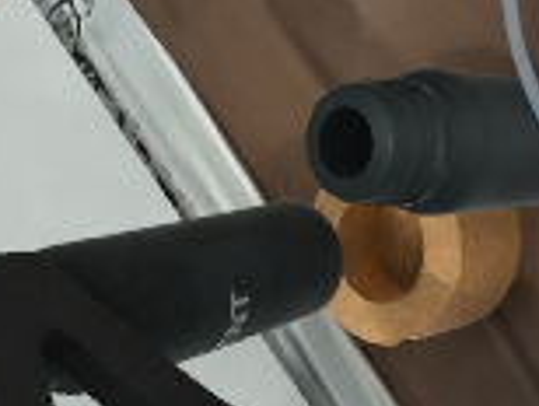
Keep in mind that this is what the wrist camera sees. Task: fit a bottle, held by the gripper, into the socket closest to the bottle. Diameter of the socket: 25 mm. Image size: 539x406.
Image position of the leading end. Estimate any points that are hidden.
(299, 256)
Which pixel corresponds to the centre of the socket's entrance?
(378, 246)
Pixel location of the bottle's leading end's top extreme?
(288, 199)
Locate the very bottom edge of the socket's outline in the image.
(385, 303)
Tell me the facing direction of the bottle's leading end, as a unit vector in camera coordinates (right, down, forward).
[0.74, -0.06, 0.67]
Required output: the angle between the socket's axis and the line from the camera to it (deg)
39
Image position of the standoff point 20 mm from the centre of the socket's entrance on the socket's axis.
(317, 255)
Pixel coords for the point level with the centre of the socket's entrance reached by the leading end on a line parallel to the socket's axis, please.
(371, 247)
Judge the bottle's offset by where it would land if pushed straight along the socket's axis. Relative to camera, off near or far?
Far
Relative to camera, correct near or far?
Near
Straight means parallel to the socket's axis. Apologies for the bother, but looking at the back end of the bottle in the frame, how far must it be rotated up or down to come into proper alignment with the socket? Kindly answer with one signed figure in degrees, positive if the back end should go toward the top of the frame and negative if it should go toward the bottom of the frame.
+5°
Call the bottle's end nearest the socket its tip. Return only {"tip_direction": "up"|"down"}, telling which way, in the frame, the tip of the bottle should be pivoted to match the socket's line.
{"tip_direction": "down"}
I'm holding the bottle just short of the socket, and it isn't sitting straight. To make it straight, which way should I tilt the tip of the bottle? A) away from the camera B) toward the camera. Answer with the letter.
B
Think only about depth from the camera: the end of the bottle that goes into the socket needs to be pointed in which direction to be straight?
Toward the camera
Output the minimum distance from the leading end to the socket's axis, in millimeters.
2
